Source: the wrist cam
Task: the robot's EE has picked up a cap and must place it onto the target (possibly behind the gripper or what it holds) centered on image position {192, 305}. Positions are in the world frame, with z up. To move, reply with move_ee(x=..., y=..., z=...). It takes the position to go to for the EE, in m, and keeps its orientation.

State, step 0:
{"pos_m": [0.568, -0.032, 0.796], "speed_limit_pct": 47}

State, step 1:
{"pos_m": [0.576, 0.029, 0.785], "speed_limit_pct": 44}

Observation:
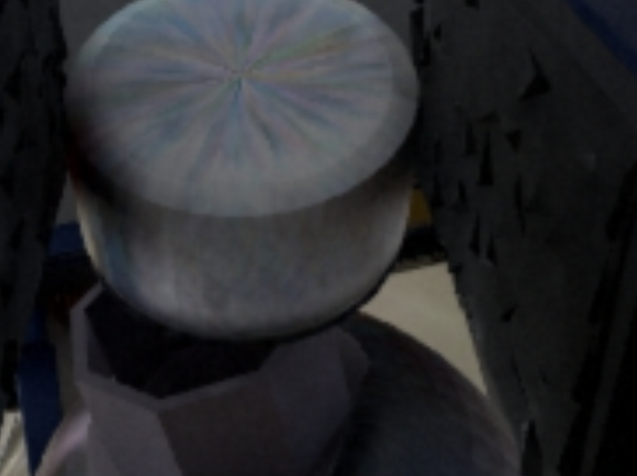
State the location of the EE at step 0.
[0.568, -0.032, 0.796]
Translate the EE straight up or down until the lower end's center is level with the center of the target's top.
move_ee(x=0.576, y=0.029, z=0.780)
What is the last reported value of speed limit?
44%
